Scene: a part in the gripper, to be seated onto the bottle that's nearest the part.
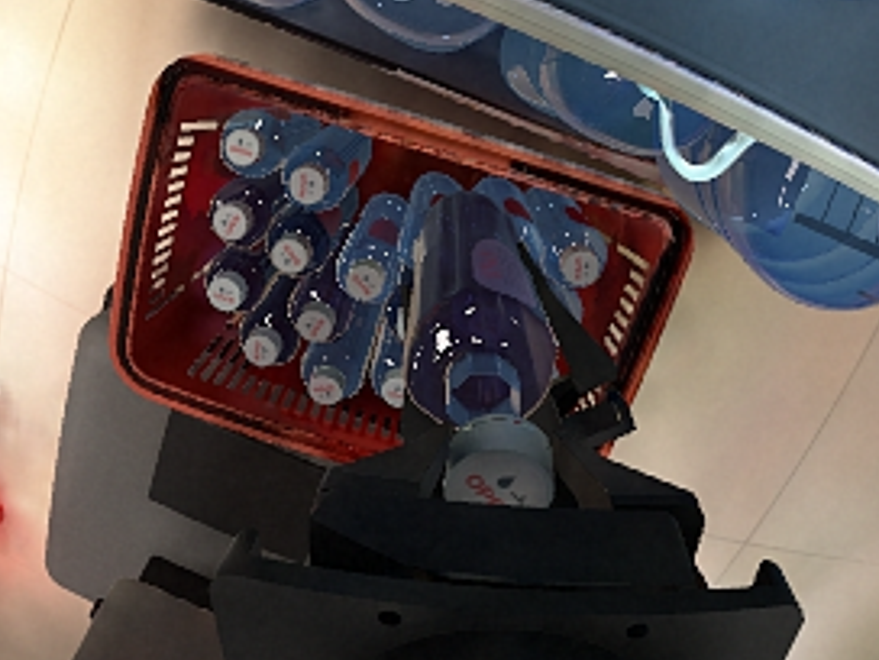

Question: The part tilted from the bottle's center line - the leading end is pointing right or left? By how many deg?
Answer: 5° right
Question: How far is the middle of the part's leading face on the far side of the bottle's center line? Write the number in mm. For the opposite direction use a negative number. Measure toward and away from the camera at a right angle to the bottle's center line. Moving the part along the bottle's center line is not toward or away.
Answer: 3.3
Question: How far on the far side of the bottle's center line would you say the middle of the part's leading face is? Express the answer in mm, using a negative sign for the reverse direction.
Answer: 3.3
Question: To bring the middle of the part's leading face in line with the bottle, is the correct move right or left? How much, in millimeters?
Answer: 3.1 mm left
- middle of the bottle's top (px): (483, 403)
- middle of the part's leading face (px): (499, 457)
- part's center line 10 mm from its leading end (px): (499, 475)
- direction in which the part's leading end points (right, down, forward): [0.01, -0.17, 0.99]
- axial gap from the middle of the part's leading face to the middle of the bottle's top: 29.2 mm
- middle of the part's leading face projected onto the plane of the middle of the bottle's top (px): (493, 410)
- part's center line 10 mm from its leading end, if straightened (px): (502, 475)
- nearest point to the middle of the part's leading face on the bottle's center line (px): (488, 449)
